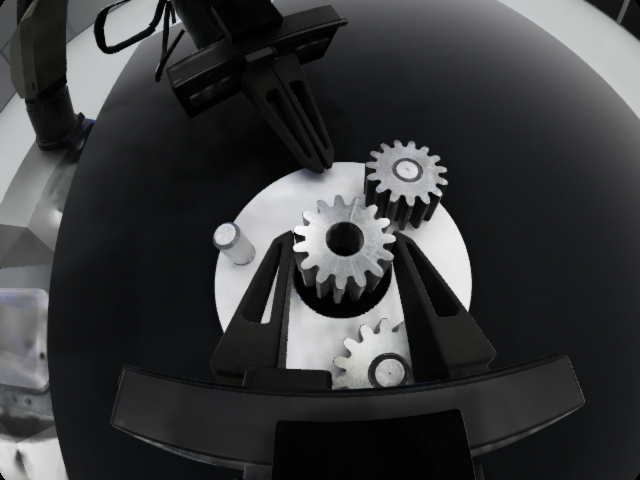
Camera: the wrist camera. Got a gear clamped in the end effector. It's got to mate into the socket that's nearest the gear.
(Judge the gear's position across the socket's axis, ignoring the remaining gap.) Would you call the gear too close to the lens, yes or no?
No

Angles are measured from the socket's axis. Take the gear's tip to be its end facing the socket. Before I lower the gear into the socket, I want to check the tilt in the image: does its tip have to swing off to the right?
Yes
